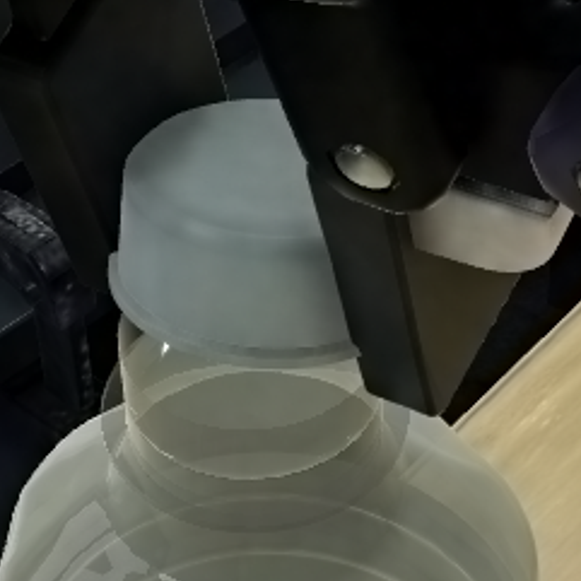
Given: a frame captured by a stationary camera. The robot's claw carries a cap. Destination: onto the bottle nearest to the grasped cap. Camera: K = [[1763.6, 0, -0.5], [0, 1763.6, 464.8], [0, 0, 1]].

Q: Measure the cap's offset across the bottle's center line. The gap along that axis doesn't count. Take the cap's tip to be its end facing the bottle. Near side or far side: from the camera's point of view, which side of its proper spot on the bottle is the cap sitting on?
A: Far side
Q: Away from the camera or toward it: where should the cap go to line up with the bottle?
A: Toward it
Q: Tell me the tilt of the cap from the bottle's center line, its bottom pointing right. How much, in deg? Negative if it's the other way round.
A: -6
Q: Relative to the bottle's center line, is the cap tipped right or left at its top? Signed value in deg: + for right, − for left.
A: 6
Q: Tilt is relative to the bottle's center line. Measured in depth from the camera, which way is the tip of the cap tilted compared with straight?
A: Toward the camera
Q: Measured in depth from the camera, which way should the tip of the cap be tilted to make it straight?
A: Away from the camera
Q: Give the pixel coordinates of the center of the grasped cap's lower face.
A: (263,279)
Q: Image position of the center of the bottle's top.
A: (251,379)
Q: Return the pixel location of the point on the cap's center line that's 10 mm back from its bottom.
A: (272,186)
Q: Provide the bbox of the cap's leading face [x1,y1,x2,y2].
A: [108, 199, 422, 371]
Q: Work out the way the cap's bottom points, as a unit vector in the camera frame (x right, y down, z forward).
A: [0.02, 0.78, 0.63]
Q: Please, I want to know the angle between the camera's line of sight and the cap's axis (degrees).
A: 57°
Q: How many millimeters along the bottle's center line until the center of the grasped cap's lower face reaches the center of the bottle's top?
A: 11 mm
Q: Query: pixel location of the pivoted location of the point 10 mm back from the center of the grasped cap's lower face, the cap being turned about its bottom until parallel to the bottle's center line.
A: (260,200)
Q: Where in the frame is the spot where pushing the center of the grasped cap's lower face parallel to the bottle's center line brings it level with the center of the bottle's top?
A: (266,358)
